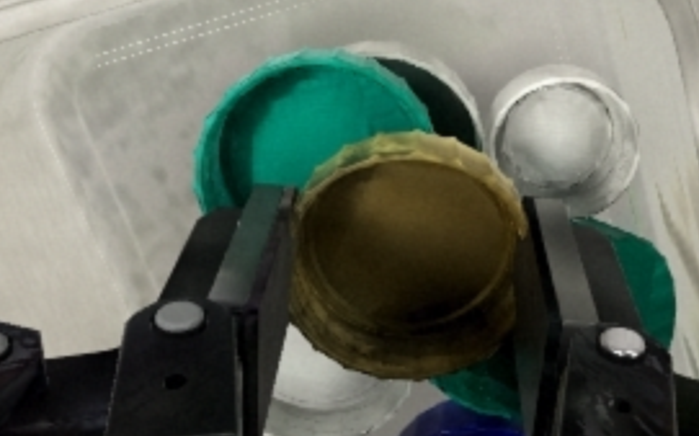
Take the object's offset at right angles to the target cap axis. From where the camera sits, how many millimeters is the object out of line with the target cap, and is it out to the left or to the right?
17 mm, to the right
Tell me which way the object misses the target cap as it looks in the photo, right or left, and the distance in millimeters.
Right, 17 millimeters
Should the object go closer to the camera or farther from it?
Closer
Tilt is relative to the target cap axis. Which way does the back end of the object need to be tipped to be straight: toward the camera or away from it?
The back end needs to be tipped toward the camera.
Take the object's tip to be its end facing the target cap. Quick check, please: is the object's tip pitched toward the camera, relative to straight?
Yes
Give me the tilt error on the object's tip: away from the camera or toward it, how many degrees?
Toward the camera, 3.4°
